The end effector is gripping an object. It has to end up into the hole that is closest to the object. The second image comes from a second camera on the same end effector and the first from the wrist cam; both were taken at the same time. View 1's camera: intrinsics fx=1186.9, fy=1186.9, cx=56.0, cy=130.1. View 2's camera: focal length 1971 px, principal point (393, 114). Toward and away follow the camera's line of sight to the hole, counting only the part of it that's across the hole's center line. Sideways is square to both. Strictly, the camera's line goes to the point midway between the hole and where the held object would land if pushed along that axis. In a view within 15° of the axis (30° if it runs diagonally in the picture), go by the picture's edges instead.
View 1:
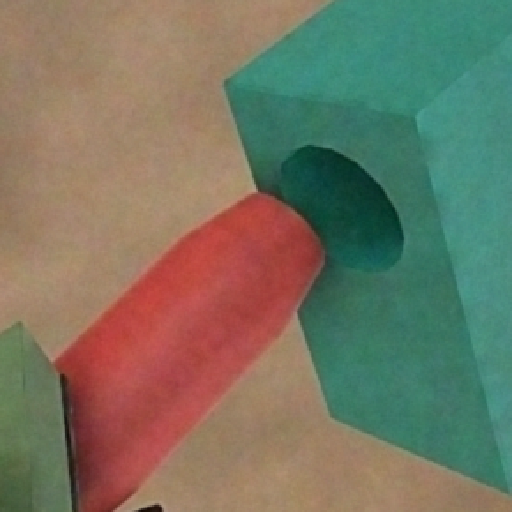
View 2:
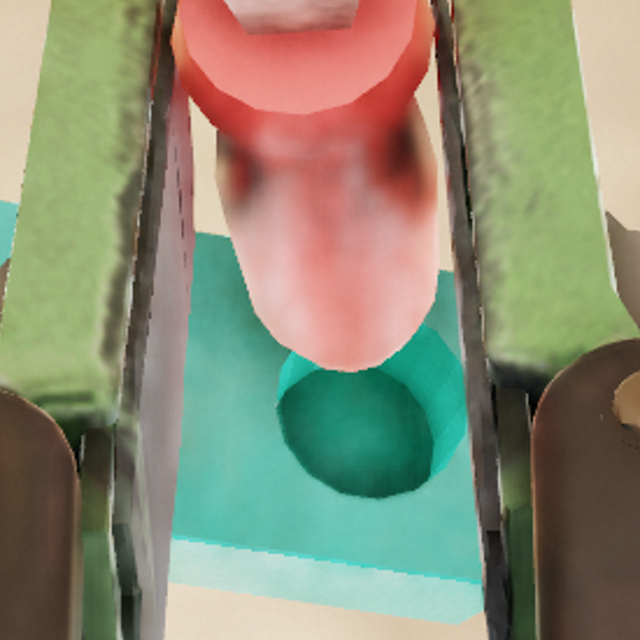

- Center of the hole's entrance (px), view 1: (339, 209)
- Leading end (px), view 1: (283, 231)
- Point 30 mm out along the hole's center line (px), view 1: (154, 371)
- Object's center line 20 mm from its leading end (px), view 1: (170, 348)
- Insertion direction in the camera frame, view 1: [0.73, -0.51, 0.46]
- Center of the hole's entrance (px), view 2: (372, 401)
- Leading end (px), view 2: (348, 305)
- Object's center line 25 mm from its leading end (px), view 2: (332, 211)
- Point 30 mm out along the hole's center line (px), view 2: (411, 326)
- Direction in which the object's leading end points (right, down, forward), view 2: [0.03, 0.37, 0.93]
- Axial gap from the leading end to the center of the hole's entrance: 2.3 mm
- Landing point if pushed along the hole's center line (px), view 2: (346, 311)
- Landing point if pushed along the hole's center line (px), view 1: (295, 221)
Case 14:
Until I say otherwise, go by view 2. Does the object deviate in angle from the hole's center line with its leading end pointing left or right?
Right
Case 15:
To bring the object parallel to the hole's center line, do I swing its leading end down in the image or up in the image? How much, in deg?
3 deg up
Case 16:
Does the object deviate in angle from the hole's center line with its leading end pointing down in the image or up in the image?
Down
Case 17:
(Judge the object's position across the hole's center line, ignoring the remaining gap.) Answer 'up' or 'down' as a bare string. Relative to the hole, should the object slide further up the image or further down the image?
down
